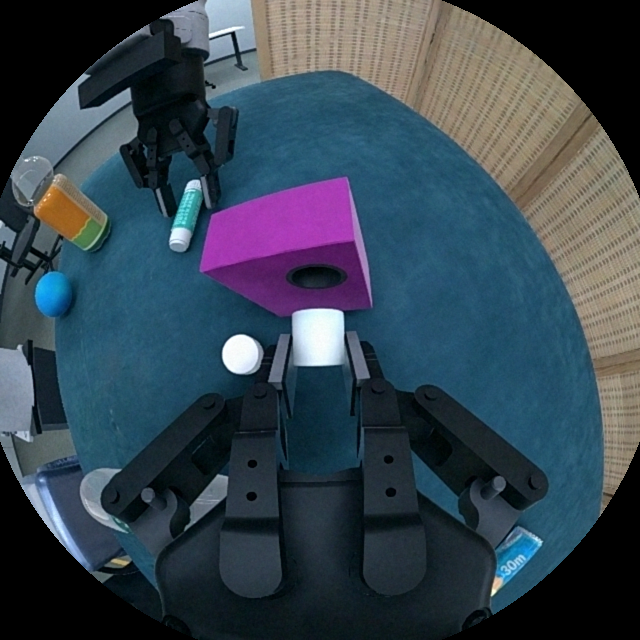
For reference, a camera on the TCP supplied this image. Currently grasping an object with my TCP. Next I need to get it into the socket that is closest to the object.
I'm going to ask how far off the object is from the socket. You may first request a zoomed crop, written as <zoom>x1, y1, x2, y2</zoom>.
<zoom>240, 240, 400, 400</zoom>
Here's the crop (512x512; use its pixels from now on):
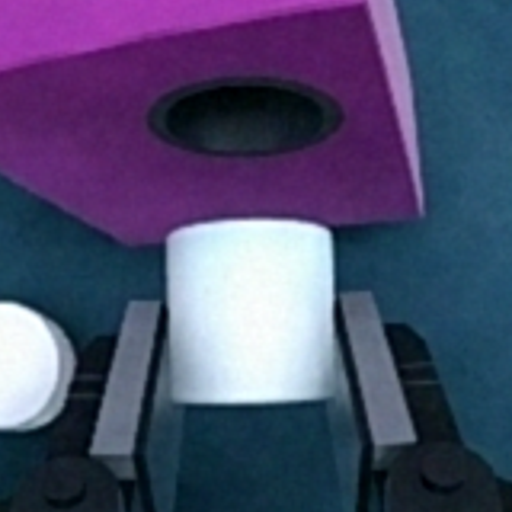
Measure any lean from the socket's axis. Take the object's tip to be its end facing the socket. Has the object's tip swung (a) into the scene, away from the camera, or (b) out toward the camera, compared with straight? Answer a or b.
b
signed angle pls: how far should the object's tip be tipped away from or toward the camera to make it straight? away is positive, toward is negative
+4°
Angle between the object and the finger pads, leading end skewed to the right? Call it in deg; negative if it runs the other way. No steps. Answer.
1
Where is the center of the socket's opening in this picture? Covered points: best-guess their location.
(245, 121)
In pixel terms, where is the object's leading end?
(249, 237)
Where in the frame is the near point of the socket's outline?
(244, 85)
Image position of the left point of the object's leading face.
(167, 239)
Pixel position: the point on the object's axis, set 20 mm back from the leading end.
(252, 367)
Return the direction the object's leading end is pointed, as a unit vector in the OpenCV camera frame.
[-0.03, -0.99, 0.17]
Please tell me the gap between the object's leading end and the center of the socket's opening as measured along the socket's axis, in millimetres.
18.7 mm
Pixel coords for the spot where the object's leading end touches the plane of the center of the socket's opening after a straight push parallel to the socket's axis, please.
(246, 125)
